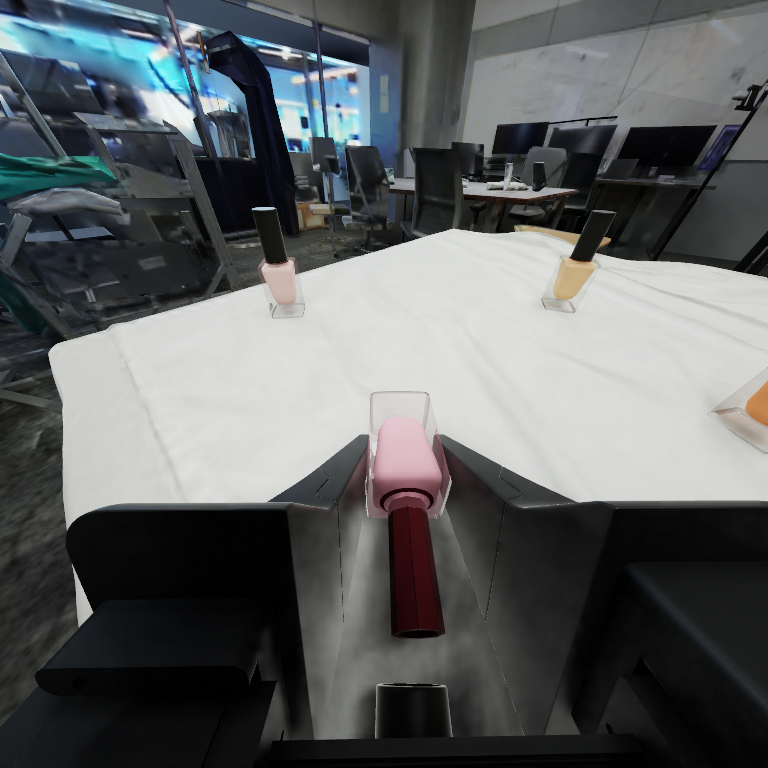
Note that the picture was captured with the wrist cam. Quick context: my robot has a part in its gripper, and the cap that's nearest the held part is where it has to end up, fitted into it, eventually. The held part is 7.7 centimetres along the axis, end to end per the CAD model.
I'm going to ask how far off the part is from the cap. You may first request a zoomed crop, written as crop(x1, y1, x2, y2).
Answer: crop(300, 430, 610, 740)
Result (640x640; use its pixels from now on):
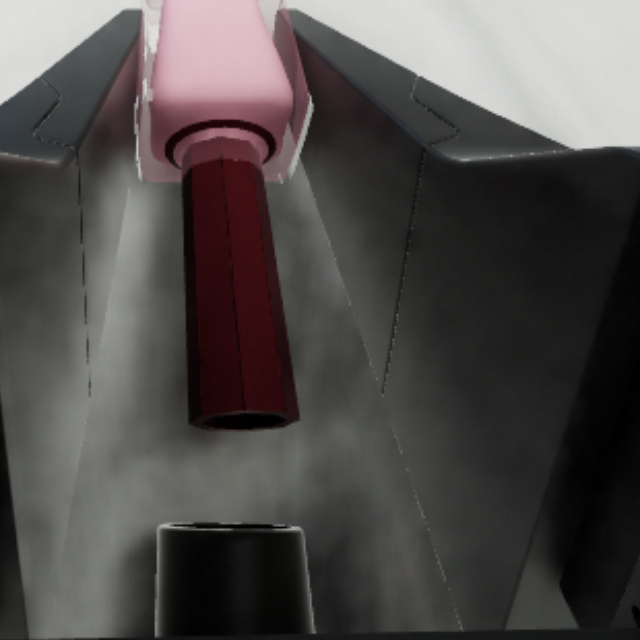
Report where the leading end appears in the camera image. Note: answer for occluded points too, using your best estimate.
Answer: (244, 422)
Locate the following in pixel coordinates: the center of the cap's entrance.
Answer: (229, 526)
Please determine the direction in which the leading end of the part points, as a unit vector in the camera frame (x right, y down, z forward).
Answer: [0.02, 0.60, -0.80]
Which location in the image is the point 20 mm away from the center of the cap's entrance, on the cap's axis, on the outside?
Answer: (220, 311)
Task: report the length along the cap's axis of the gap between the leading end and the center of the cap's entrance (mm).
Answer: 8.1 mm
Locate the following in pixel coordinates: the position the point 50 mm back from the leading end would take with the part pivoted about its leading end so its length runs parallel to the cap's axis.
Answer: (220, 45)
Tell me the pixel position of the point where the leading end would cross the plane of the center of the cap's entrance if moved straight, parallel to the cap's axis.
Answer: (251, 531)
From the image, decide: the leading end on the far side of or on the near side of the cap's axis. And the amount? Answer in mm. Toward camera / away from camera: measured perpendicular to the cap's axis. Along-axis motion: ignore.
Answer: Hard to tell from this view: somewhere between 25.0 mm to the near side and 5.0 mm to the near side. I'd look again from closer, or from another side.
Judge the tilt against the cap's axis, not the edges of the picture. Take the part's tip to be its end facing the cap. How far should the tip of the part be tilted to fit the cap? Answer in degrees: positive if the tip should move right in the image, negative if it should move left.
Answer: -2°
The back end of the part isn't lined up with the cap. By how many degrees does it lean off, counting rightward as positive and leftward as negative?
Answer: -2°
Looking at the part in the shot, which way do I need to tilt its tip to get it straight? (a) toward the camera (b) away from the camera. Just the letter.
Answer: b
